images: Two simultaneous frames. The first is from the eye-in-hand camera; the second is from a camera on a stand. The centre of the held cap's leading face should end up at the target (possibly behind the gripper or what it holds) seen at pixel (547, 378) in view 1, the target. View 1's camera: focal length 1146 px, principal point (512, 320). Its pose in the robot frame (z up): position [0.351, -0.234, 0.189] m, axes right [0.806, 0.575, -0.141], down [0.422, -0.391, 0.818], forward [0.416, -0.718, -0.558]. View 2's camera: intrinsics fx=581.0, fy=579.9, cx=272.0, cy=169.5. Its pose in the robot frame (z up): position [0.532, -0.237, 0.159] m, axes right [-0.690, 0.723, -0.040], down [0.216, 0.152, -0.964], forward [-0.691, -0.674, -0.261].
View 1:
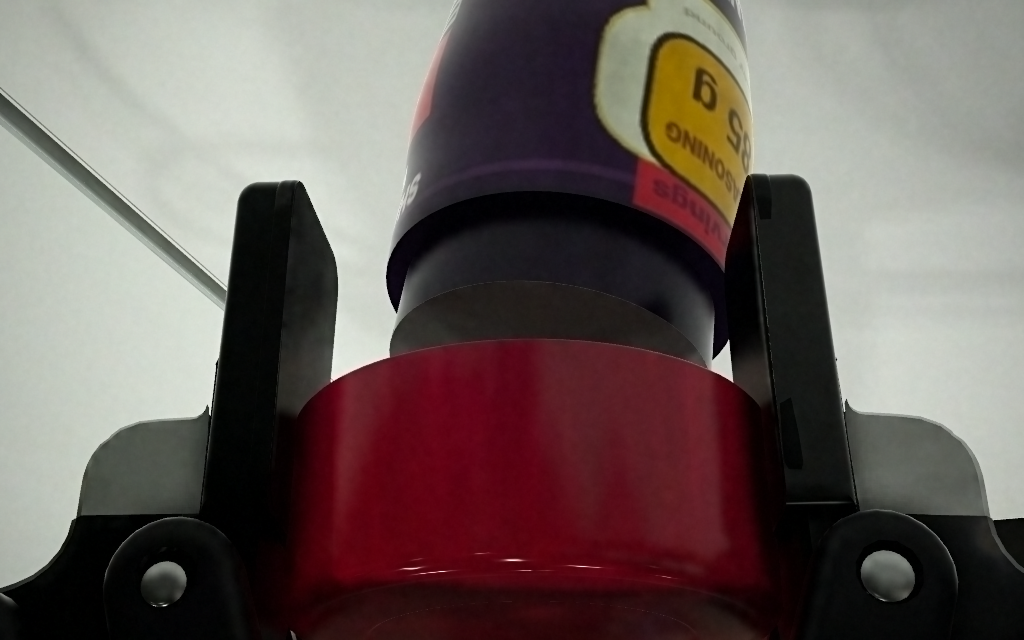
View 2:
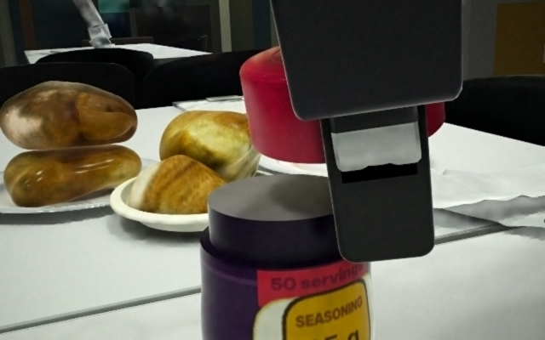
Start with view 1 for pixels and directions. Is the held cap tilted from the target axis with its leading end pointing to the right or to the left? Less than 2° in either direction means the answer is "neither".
Left
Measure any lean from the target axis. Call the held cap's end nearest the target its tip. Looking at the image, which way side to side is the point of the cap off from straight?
Left
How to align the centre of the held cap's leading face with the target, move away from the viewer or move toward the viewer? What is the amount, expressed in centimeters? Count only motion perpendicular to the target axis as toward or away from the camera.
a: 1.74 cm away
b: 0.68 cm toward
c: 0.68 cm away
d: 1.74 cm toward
a
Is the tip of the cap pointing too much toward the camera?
Yes
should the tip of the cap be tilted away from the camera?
yes
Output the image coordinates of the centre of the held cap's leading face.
(530, 442)
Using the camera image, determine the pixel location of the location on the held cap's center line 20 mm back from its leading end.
(531, 628)
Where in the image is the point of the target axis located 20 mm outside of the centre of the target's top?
(527, 518)
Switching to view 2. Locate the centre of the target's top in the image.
(282, 194)
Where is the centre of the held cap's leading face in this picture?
(345, 126)
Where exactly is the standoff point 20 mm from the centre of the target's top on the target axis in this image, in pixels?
(280, 123)
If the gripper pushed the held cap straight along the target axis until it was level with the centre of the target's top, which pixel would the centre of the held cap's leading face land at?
(346, 194)
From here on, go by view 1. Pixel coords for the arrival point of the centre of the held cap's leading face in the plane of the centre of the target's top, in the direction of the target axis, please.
(551, 300)
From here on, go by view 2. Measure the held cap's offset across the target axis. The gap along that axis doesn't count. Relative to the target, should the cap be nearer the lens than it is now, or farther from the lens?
Farther
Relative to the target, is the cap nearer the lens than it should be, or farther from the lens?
Nearer
